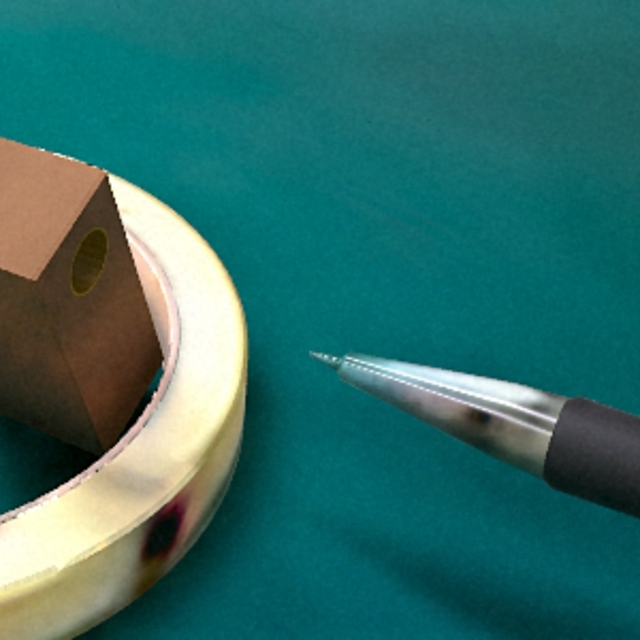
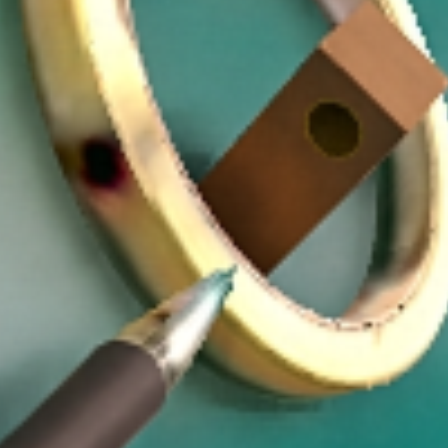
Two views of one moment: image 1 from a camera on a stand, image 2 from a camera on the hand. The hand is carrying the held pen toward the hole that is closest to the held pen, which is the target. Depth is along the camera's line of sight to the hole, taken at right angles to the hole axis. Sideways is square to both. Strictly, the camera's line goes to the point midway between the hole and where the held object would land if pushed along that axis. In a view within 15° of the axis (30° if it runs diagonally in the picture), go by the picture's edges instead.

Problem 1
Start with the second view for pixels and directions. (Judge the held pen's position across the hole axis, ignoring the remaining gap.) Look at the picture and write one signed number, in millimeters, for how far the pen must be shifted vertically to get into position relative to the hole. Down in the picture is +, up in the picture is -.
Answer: -3.0 mm
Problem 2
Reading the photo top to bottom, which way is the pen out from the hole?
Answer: Toward the bottom
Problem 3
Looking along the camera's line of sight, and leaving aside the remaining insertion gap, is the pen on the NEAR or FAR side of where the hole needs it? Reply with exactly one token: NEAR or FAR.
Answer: FAR
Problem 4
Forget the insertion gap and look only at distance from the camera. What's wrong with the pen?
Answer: Too far from the camera.
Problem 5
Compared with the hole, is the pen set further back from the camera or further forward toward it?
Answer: Further back
